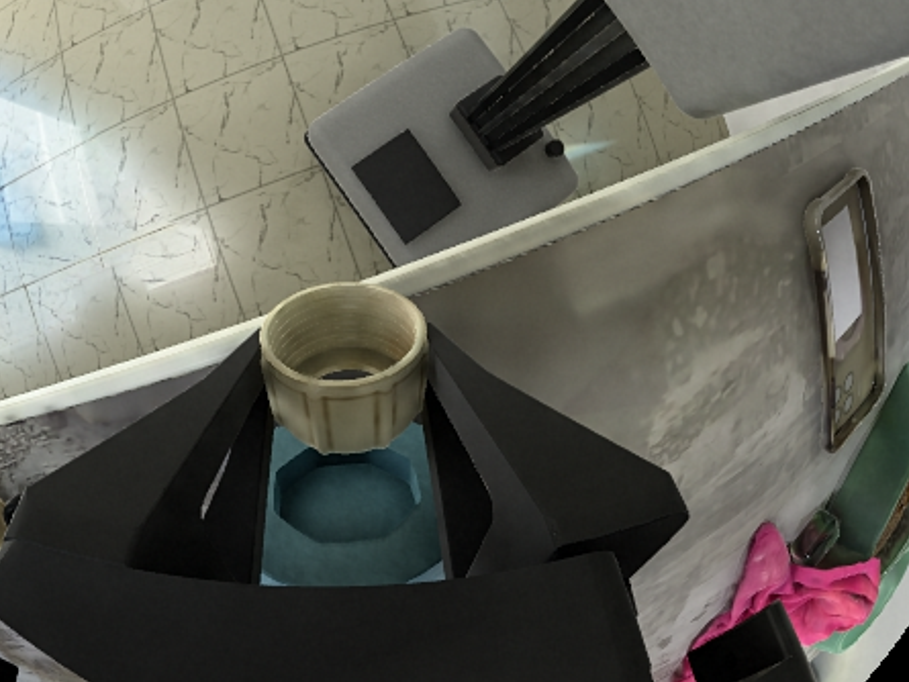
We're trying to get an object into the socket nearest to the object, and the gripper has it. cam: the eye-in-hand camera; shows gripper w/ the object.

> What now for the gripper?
Tilt the object's tail end 11 deg away from the viewer, pivoting on its leading end. Shift the object 2 mm to the left and 4 mm toward the viewer. Then slide it straight in.
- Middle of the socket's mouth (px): (345, 486)
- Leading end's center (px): (348, 401)
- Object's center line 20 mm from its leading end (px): (343, 343)
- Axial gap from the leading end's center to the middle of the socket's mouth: 28 mm
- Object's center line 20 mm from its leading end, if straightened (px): (343, 334)
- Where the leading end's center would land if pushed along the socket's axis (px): (353, 475)
